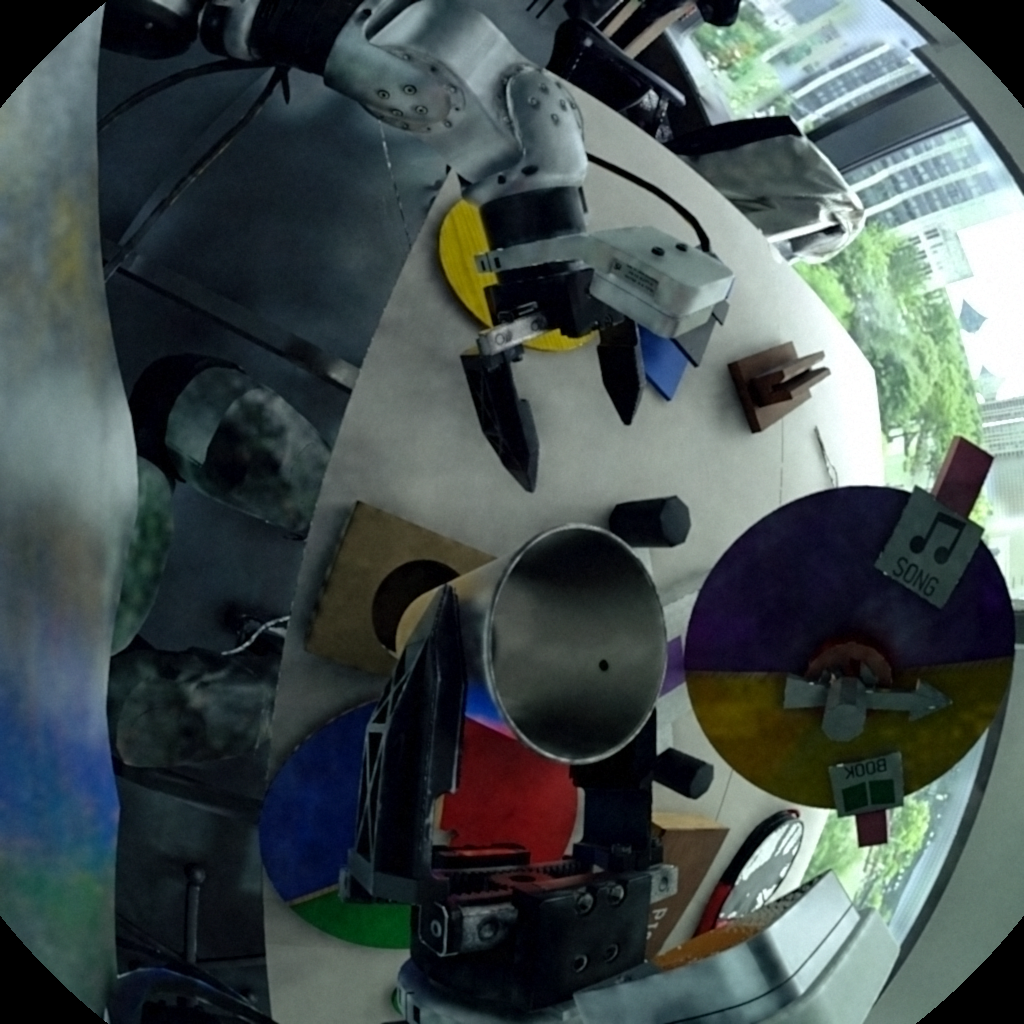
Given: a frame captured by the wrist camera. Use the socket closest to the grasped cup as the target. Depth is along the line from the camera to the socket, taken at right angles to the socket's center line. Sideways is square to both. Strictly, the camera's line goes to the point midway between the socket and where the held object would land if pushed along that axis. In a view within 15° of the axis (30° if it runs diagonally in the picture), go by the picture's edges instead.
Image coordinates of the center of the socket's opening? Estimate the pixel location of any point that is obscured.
(424, 612)
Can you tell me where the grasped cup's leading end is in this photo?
(448, 644)
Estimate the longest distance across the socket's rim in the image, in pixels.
106
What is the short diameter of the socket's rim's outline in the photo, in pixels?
101
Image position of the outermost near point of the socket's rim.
(379, 585)
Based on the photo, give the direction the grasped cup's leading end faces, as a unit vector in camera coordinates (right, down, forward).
[-0.55, 0.24, 0.80]
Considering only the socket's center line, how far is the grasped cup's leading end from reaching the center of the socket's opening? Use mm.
38.5 mm
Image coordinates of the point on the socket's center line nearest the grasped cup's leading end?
(451, 626)
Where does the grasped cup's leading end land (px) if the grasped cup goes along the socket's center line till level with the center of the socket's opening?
(421, 627)
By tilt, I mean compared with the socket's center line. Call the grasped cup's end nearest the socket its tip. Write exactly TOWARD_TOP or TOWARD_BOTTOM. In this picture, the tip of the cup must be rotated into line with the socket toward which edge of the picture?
TOWARD_TOP
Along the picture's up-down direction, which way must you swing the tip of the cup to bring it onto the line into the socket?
Upward
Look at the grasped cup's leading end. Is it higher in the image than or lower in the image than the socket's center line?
Lower
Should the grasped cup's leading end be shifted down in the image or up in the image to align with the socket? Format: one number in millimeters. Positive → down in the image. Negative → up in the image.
-6.6
